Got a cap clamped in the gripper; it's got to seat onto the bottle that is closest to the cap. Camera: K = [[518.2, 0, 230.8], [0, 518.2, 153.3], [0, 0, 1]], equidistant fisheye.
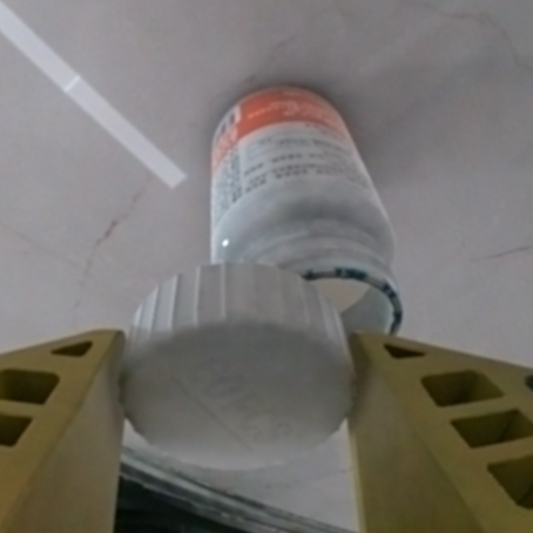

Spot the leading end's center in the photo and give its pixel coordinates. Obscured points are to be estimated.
[236, 349]
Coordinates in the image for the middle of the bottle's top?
[319, 333]
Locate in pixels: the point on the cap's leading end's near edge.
[219, 260]
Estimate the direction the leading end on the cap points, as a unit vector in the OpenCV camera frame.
[-0.01, -0.36, 0.93]
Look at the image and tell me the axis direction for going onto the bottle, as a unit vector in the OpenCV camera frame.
[-0.03, -0.51, 0.86]
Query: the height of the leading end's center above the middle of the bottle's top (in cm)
0.41 cm
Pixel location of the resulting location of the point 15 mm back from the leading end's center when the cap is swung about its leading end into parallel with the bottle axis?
[239, 414]
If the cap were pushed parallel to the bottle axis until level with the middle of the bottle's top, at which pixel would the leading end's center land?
[235, 333]
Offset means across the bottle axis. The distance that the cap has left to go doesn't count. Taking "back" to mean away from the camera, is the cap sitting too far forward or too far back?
too far forward
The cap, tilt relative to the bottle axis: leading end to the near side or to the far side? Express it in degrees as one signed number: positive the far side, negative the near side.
9
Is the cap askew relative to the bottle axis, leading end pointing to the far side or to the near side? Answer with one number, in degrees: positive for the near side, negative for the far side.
-9
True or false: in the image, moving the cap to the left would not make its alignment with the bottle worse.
False
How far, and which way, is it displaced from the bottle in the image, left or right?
16.8 mm left
